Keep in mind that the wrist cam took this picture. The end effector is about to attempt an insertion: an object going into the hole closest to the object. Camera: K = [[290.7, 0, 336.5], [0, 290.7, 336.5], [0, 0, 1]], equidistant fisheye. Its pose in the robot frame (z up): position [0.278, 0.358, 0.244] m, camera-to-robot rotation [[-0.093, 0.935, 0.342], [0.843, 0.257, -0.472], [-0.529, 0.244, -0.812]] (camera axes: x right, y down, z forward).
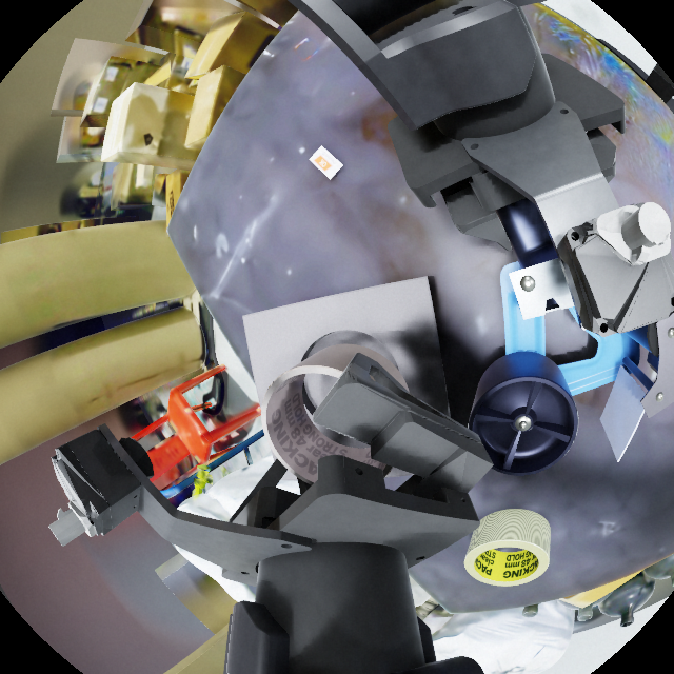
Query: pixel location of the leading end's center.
[351, 402]

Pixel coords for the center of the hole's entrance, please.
[347, 383]

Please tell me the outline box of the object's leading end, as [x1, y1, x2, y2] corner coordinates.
[297, 344, 411, 452]

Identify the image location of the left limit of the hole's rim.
[297, 380]

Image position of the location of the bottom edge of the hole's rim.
[346, 432]

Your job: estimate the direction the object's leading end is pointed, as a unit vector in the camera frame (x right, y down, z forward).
[0.36, -0.21, 0.91]

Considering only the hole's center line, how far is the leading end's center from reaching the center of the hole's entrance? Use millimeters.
Hard to tell at this size: roughly 10 to 35 mm. A closer look would help.

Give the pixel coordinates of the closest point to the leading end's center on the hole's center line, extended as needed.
[338, 392]

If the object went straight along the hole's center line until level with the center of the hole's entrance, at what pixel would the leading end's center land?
[358, 391]

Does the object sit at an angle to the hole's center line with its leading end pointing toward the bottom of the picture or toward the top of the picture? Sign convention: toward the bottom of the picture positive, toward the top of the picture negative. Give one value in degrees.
-9

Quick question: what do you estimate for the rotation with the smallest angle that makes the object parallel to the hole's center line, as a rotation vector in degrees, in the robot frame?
[-6, -10, 1]

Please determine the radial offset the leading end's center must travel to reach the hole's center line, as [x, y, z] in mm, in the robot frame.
[-4.7, -10.2, 1.7]

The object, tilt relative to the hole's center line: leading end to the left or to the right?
Right

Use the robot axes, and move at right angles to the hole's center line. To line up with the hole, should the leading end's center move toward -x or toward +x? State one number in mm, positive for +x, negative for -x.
-5

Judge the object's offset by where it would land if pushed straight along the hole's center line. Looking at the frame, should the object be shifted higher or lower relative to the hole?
Higher

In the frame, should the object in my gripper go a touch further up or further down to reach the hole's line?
up
